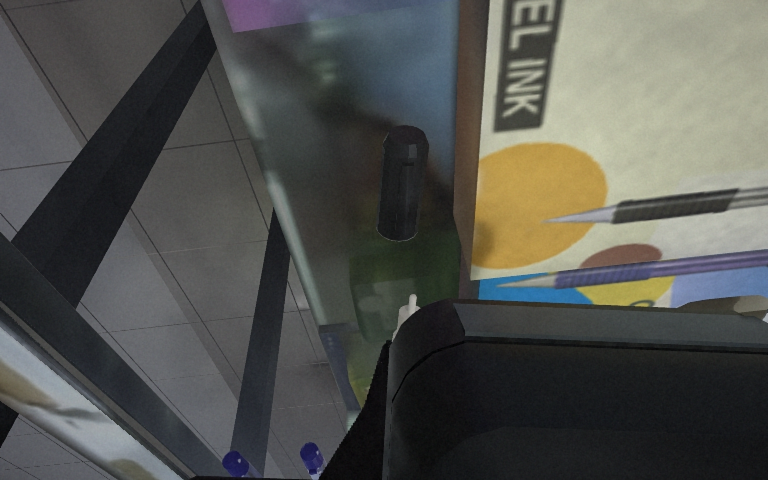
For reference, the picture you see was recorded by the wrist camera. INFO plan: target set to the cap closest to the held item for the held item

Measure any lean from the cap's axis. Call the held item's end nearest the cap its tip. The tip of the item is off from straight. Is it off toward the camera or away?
away
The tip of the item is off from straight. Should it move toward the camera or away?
toward
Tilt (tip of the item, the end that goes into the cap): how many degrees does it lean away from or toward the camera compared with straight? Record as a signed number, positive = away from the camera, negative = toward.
14°
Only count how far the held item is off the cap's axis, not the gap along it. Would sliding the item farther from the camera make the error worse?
Yes
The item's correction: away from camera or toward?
Toward the camera.
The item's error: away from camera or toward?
Away from the camera.
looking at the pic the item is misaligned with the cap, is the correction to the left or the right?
to the left
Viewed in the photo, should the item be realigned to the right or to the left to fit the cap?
Left
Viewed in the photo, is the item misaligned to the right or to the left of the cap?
Right
